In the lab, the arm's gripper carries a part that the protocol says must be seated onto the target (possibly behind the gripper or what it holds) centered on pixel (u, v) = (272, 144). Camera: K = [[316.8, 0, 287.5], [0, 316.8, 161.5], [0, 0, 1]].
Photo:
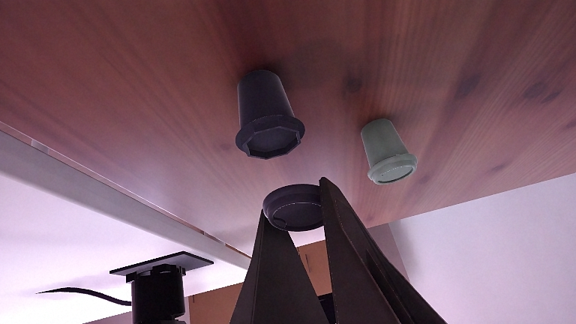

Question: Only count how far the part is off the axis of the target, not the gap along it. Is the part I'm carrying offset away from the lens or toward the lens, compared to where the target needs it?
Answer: It's offset away from the lens.
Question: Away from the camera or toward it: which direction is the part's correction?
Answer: Toward the camera.
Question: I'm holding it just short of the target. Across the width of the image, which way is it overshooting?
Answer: To the right.
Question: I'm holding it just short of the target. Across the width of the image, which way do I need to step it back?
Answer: To the left.
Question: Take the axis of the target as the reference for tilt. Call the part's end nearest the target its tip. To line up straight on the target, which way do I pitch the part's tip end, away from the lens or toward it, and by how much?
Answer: Toward the lens, 12°
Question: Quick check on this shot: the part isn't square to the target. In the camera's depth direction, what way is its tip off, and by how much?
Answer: Away from the camera, 12°
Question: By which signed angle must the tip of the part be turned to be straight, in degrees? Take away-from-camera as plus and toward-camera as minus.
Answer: -12°
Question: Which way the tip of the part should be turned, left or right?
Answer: It should be turned to the left.
